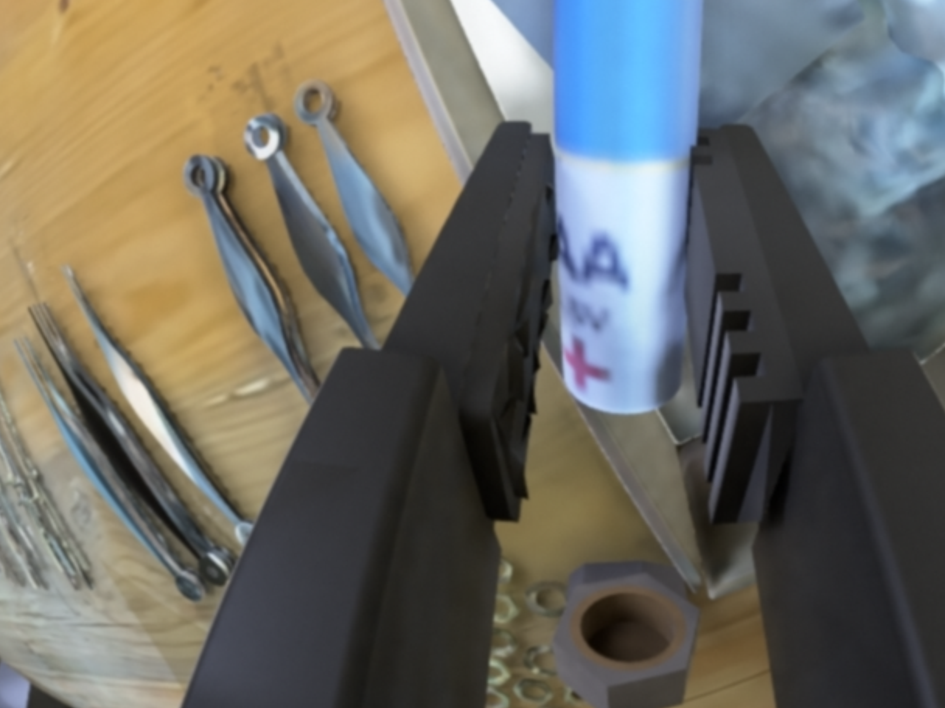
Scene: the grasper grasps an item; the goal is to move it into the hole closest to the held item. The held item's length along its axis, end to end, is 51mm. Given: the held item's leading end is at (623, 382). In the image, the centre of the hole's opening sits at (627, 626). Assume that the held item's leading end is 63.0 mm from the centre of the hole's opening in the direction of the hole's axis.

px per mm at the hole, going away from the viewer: 4.1
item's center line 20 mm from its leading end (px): (624, 243)
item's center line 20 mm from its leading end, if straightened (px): (623, 239)
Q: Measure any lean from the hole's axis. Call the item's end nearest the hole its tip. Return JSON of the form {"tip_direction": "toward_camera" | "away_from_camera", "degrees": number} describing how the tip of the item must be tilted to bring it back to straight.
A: {"tip_direction": "toward_camera", "degrees": 3}
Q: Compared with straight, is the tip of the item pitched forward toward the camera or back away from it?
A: The tip is pitched back away from the camera.
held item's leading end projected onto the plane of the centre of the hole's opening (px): (626, 635)
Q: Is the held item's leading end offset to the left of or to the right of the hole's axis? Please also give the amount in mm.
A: 0.4 mm left
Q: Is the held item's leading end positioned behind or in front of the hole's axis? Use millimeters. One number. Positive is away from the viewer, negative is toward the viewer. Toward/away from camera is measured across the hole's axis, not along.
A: -2.3
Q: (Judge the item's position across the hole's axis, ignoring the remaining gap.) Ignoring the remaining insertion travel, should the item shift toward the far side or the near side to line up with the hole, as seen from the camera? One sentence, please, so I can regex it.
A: It should shift toward the far side.
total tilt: 3°
